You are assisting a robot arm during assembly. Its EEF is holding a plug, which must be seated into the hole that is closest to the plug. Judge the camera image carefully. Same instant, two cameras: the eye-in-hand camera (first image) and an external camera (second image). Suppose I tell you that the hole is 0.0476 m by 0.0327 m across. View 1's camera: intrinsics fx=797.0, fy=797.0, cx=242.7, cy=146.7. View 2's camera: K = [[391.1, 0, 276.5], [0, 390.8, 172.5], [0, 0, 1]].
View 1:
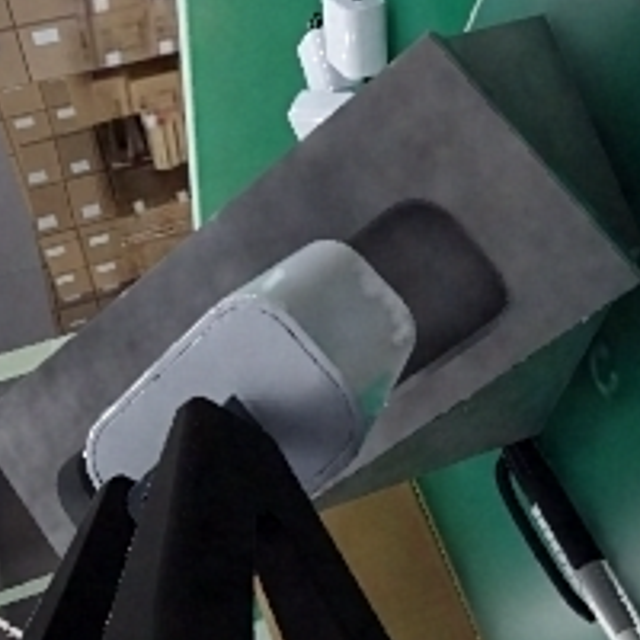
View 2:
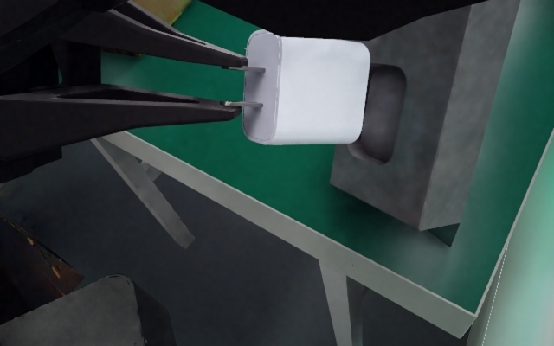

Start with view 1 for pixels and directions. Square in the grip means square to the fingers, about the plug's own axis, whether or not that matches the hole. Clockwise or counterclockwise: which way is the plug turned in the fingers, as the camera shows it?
counterclockwise
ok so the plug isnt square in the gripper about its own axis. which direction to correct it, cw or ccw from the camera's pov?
cw
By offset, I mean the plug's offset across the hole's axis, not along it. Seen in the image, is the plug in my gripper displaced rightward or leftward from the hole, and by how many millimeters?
Leftward, 11.0 mm
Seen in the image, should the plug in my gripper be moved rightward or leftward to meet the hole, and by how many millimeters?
Rightward, 11.0 mm
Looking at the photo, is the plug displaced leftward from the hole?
Yes
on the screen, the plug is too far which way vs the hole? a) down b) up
a
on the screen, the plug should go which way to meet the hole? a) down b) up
b
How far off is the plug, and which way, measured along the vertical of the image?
1.8 mm toward the bottom
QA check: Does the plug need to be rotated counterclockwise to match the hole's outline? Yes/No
No
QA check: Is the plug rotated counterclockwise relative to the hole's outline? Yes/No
Yes
